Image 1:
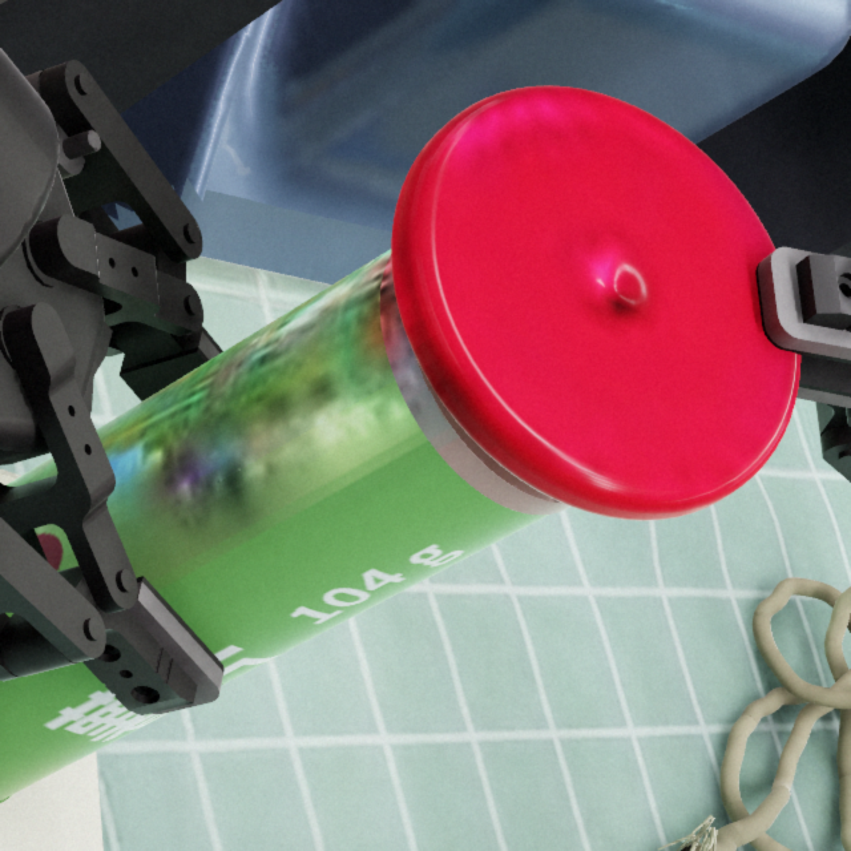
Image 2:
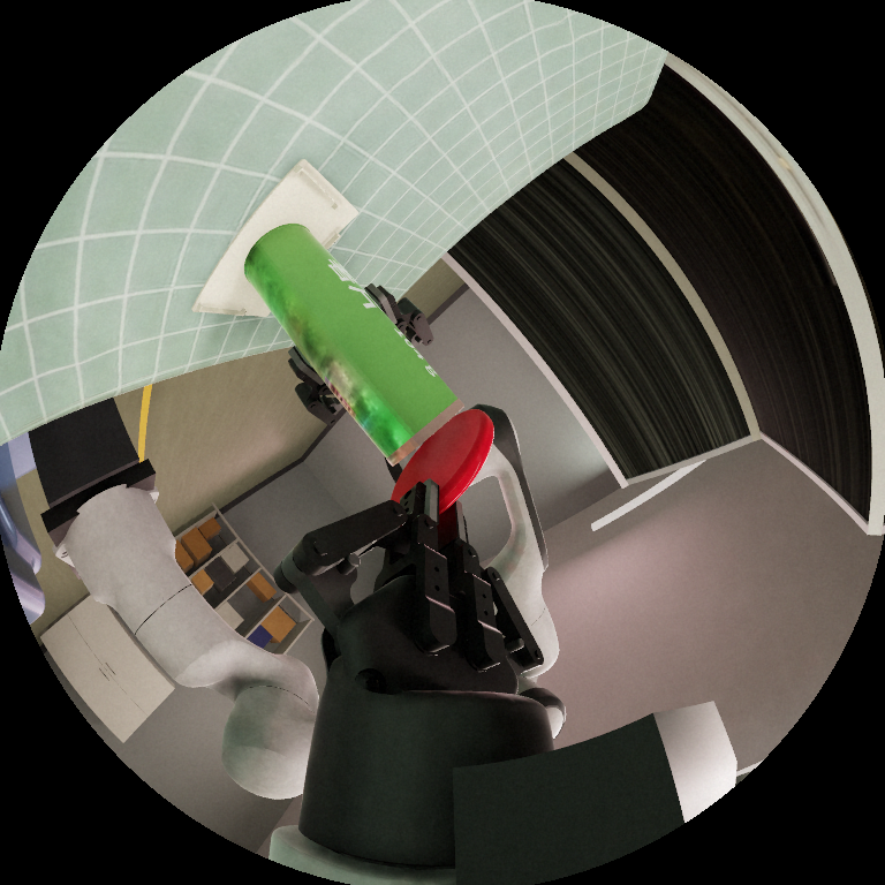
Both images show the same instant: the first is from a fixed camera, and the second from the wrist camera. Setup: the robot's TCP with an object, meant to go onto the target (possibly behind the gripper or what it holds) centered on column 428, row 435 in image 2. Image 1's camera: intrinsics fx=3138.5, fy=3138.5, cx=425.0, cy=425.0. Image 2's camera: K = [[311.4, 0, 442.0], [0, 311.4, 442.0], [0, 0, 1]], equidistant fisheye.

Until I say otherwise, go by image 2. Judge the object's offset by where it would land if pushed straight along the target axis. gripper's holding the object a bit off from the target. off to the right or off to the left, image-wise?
to the left
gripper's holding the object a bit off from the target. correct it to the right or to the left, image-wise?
to the right
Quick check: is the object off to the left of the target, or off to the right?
It's off to the left.
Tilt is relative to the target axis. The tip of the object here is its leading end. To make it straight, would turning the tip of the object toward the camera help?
No
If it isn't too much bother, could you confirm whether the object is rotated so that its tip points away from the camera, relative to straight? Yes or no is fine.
No
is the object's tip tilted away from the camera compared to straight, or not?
no
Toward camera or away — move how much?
5.2 mm away from the camera.
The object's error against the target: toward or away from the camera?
Toward
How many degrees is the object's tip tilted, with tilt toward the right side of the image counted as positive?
-9.2°
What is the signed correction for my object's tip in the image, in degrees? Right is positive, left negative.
9.2°
